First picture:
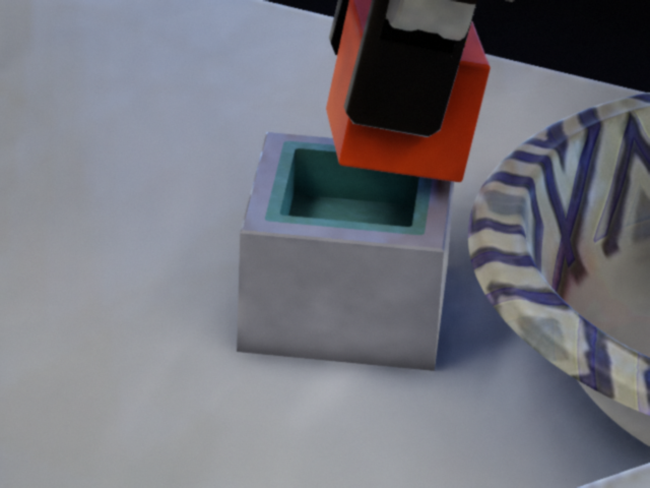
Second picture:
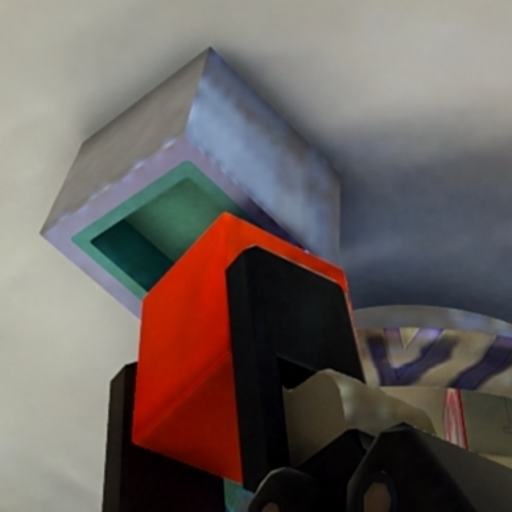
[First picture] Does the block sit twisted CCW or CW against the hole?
It sits twisted 12° CCW.

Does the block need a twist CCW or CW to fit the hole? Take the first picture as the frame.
It needs a 12° twist CW.

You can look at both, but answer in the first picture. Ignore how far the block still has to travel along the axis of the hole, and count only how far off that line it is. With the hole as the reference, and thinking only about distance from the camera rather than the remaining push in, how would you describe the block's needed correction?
Closer to the camera

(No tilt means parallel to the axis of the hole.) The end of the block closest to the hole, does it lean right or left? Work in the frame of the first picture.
It leans left.

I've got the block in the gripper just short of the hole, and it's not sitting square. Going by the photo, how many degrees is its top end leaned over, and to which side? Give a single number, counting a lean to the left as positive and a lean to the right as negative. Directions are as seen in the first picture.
-9°

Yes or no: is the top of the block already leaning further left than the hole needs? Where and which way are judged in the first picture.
no

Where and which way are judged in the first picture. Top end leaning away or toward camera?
away

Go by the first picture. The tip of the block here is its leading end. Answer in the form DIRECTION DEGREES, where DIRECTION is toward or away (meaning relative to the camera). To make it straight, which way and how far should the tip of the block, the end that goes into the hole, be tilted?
away 5

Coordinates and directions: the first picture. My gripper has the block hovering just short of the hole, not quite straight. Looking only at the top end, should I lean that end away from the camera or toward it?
Toward the camera.

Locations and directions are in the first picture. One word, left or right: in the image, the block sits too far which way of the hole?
right

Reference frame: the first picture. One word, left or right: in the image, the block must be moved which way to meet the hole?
left

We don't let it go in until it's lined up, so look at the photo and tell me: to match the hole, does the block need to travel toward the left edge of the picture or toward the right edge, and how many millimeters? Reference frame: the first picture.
Toward the left edge, 8.8 mm
